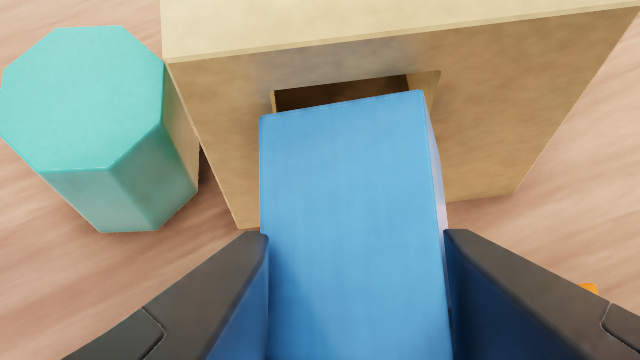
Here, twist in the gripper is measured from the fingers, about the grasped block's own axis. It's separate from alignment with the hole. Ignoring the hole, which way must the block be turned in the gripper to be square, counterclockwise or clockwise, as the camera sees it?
It must be turned clockwise in the gripper.
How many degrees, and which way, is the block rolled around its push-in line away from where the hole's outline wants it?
13.9° counterclockwise.
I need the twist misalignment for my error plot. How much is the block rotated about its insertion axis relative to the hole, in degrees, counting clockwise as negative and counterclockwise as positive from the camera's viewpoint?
13.9°
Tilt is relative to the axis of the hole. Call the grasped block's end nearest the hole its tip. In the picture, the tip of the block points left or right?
right
